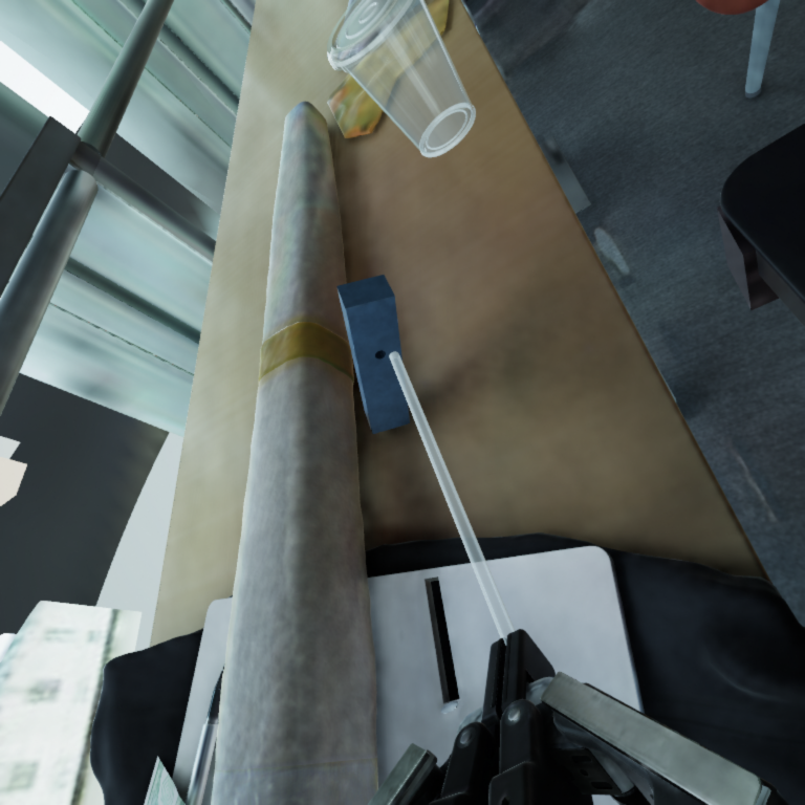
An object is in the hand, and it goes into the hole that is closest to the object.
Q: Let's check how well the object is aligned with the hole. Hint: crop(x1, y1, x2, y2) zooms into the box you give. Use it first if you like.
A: crop(330, 310, 440, 420)
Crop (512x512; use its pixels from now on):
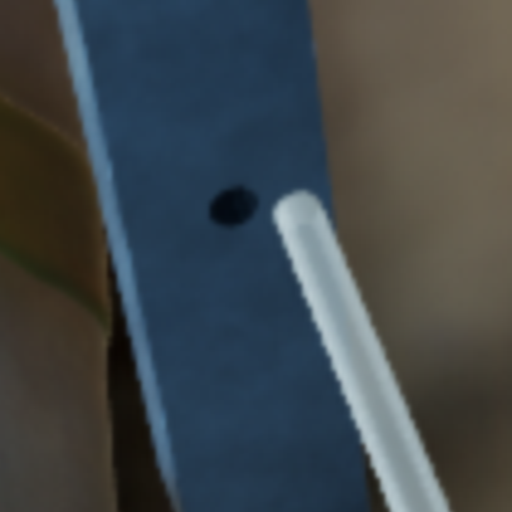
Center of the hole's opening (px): (233, 207)
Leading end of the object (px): (297, 209)
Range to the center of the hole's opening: 29.8 cm
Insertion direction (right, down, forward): [-0.29, -0.70, 0.66]
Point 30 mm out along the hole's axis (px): (298, 363)
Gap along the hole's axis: 0.90 cm
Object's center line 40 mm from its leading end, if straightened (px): (395, 430)
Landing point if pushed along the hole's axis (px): (278, 165)
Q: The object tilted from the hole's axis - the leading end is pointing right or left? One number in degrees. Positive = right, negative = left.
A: +1
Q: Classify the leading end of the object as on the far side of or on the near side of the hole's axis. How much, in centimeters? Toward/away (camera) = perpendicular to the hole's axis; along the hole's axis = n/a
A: Near side, 0.36 cm
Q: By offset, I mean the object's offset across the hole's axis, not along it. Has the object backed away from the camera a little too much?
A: No
